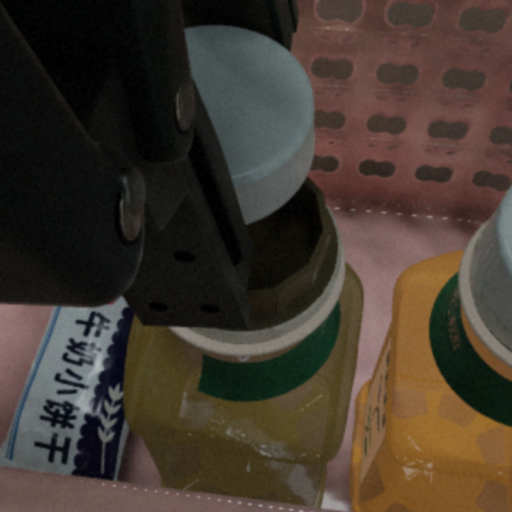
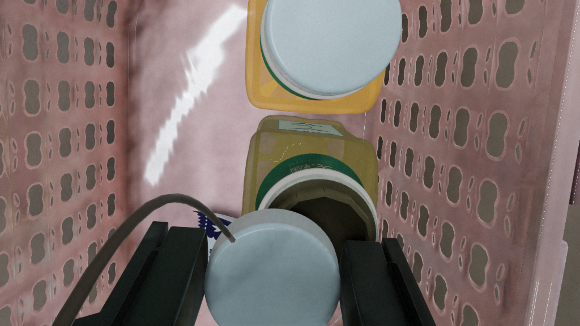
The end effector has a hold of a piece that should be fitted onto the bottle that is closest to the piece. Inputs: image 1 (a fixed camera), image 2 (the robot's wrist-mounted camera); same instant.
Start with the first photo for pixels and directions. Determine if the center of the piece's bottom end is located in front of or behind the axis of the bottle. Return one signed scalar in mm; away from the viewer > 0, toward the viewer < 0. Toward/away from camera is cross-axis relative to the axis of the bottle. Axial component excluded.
15
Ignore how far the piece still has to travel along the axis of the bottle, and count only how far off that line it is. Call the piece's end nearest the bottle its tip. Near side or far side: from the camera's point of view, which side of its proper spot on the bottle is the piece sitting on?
Far side
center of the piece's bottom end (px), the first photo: [213, 146]
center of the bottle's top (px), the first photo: [242, 220]
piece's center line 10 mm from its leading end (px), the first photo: [209, 110]
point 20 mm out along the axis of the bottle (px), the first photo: [239, 155]
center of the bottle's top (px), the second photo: [321, 245]
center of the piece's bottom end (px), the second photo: [273, 270]
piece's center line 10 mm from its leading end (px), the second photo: [272, 285]
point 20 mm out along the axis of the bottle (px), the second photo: [328, 272]
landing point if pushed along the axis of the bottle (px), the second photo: [273, 265]
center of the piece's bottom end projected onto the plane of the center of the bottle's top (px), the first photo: [213, 156]
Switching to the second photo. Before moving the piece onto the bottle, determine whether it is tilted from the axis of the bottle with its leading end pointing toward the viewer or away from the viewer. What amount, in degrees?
1° toward
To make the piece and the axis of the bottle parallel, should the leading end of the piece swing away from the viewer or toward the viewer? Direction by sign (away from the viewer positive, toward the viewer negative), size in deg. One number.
1
